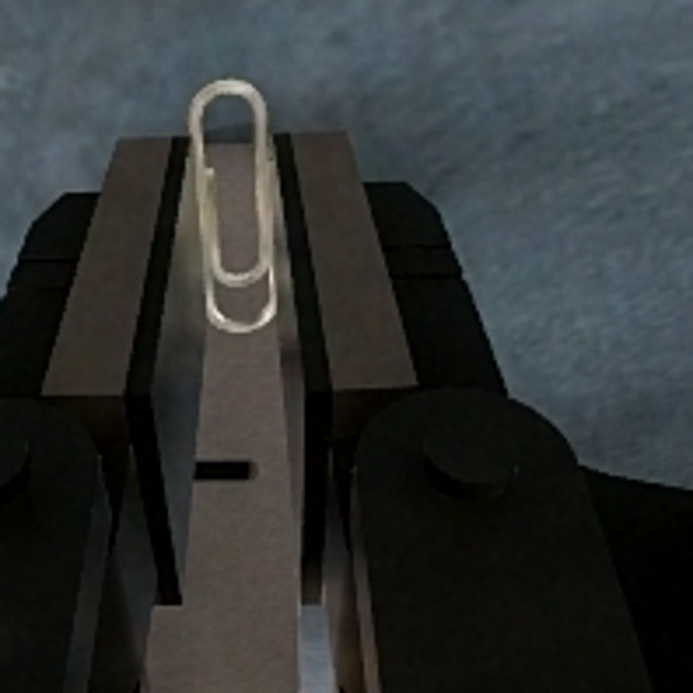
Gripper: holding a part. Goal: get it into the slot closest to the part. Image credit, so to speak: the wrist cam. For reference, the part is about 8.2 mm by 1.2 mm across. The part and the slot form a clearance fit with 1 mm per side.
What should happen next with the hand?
Swing the part's back end 8° closer to the camera, pivoting on its leading end. Roll it 11° clockwise, as seen from its back end. Shift the part 4.7 mm left and 2.0 mm farther from the camera. Then push it straight in.
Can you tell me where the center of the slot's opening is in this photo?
[213, 470]
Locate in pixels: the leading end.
[244, 330]
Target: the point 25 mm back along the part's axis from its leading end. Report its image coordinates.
[232, 115]
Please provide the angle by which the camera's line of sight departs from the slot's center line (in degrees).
35°
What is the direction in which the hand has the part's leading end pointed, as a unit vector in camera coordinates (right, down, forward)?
[0.07, 0.78, 0.63]
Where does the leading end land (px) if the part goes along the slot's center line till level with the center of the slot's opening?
[249, 480]
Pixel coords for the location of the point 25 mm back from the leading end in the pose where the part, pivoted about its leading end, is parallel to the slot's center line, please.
[235, 134]
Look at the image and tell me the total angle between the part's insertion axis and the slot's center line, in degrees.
8°
